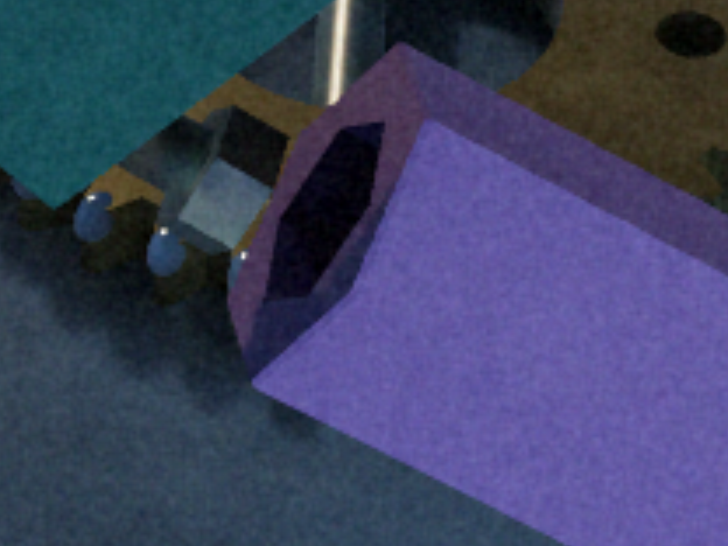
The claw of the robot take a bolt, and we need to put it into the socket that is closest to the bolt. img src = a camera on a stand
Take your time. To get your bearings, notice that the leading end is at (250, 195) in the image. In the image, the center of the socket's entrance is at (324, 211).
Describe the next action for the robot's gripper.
Swing the bolt's rear end 2° toward the bottom of the picture and 5° nearer to the camera, pivoting on its leading end. Move the bolt 2.3 mm nearer to the camera. Then slide it straight in.
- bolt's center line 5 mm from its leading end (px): (194, 164)
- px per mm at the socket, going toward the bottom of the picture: 13.3
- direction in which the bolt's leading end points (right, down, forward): [0.83, 0.48, 0.29]
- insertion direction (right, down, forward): [0.82, 0.44, 0.37]
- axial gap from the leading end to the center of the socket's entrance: 5.0 mm
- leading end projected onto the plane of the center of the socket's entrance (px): (305, 224)
